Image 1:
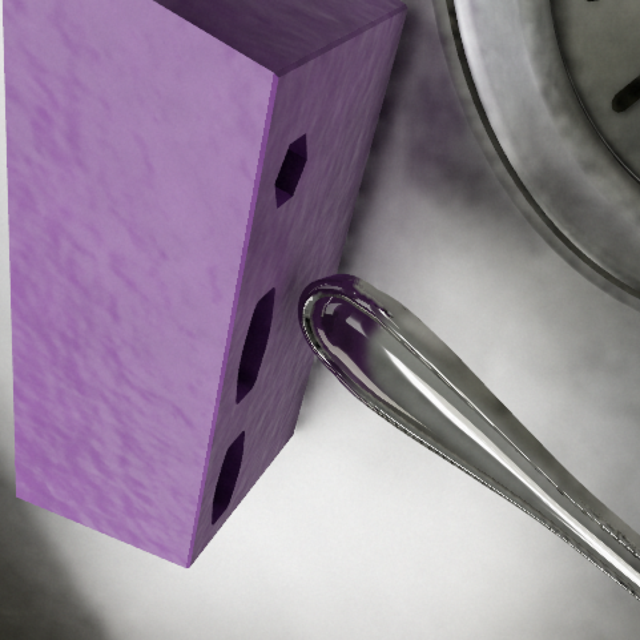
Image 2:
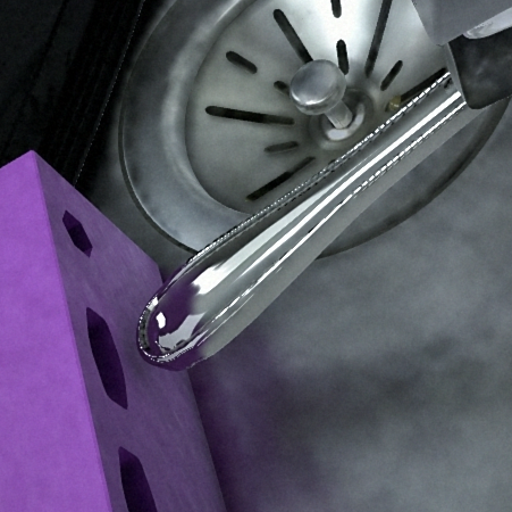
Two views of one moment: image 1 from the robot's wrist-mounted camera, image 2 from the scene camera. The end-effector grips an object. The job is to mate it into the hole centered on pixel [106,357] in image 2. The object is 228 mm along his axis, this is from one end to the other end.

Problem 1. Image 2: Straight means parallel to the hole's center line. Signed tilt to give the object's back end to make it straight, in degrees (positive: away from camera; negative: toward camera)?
+16°
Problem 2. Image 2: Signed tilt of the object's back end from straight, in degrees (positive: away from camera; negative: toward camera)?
-16°
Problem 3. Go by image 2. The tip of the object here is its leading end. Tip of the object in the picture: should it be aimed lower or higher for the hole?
higher
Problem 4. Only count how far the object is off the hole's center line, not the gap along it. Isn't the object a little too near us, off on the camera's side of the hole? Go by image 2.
No
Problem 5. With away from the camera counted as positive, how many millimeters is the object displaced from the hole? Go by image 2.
14.5 mm
